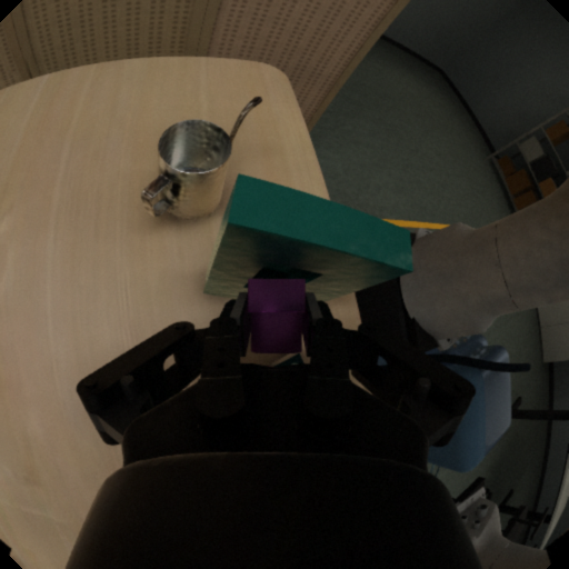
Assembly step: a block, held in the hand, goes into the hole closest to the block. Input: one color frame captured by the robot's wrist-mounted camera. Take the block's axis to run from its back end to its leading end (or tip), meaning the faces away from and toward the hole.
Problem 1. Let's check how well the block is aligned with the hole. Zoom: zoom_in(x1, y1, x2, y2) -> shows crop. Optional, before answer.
zoom_in(190, 220, 360, 390)
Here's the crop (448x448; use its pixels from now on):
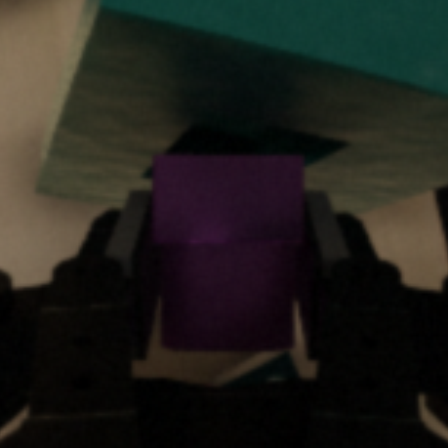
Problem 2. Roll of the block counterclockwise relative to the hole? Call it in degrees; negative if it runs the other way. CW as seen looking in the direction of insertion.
19
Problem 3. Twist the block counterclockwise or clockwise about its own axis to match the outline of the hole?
clockwise
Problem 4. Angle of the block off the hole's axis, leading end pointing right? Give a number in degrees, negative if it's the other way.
-6
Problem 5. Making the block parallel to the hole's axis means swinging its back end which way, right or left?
left
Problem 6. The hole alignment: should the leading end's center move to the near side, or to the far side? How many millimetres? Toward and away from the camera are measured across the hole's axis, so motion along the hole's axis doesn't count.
Hard to tell from this view: probably between 10.0 mm to the far side and 23.0 mm to the far side. I'd look again from closer, or from another side.
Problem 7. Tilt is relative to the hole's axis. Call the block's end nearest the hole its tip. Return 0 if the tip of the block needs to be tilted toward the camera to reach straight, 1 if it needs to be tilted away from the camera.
1
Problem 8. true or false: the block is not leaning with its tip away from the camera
true
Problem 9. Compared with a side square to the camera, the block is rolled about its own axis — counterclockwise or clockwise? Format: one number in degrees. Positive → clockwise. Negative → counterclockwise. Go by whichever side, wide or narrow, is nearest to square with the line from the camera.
0
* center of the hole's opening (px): (231, 162)
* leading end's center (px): (228, 179)
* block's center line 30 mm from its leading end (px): (228, 302)
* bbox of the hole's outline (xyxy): [139, 111, 352, 197]
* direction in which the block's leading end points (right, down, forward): [0.00, -0.99, 0.17]
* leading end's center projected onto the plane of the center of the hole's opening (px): (231, 149)
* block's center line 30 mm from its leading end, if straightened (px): (216, 301)
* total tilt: 8°
